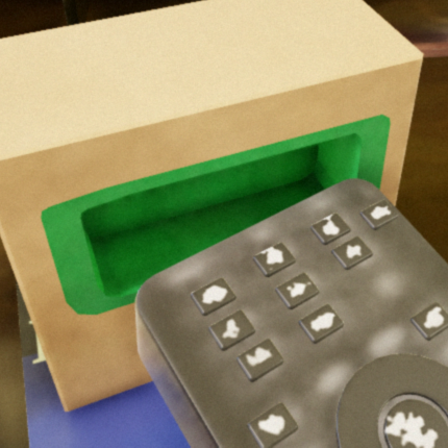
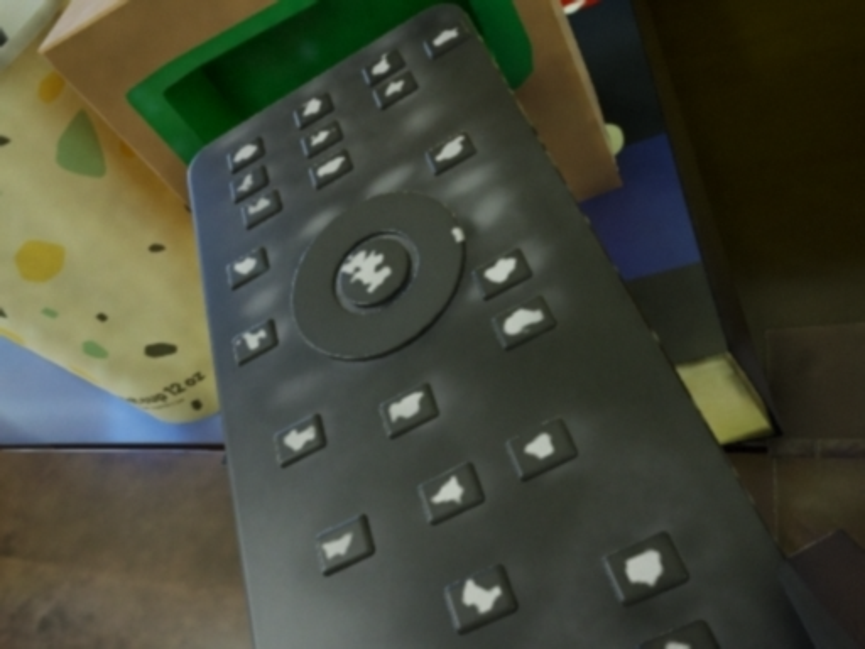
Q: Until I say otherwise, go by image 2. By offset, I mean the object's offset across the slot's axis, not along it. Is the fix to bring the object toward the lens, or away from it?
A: Toward the lens, 3 mm.
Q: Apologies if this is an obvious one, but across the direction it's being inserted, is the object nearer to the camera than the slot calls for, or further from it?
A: further
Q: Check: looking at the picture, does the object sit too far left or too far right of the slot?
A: Too far right
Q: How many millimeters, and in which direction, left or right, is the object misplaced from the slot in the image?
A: 4 mm, right
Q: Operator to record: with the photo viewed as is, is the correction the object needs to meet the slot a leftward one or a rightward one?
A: Leftward
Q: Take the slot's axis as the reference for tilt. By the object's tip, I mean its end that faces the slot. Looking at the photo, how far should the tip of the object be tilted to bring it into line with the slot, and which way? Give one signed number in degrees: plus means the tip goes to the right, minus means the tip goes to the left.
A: 16°
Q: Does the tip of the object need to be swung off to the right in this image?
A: Yes.
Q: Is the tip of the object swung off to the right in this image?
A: No.
